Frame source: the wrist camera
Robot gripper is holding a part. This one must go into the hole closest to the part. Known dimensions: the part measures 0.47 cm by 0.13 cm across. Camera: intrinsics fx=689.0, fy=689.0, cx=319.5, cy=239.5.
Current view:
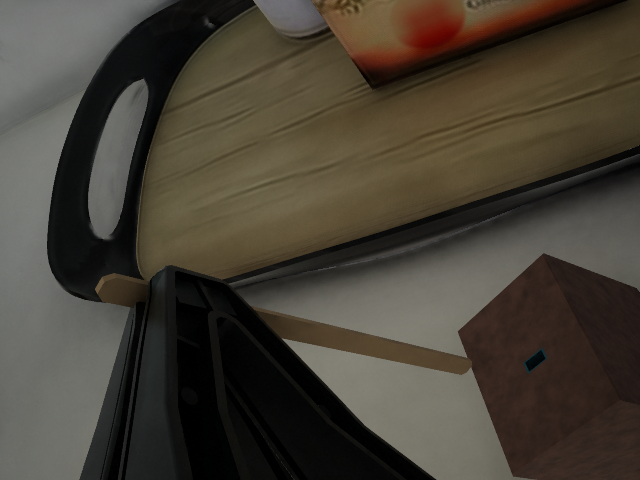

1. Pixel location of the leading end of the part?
(468, 367)
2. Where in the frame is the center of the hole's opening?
(535, 360)
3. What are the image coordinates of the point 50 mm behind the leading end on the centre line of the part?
(346, 340)
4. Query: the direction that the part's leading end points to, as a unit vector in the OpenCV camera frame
[0.67, 0.24, 0.70]
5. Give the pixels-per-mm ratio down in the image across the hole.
3.6
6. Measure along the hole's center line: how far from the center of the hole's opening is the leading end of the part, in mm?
20.3 mm
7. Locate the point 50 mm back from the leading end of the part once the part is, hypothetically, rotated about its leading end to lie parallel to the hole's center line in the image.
(309, 329)
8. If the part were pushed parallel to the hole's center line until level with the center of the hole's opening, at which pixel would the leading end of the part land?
(521, 379)
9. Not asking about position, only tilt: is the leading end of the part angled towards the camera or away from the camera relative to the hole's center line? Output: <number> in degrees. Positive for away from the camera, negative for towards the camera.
16
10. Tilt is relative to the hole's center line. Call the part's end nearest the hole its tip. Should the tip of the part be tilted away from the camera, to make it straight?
No
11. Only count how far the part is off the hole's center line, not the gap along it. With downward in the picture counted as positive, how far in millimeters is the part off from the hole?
+6.1 mm
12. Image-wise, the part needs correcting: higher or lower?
Higher
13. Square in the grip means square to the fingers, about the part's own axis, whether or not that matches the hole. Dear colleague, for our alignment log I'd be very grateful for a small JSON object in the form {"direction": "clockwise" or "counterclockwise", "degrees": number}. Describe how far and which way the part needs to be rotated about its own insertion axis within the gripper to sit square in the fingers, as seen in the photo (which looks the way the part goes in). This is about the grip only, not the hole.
{"direction": "clockwise", "degrees": 12}
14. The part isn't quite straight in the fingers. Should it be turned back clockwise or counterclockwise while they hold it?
It should be turned back clockwise, 12 degrees.
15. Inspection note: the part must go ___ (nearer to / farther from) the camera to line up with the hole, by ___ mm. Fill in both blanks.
Nearer to, 3.5 mm
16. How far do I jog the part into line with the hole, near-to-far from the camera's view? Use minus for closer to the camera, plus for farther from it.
-3.5 mm
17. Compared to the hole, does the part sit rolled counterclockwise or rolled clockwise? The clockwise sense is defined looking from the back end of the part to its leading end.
counterclockwise
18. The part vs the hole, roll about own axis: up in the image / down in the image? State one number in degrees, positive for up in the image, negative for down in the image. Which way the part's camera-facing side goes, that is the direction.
18
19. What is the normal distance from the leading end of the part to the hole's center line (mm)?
7.0 mm
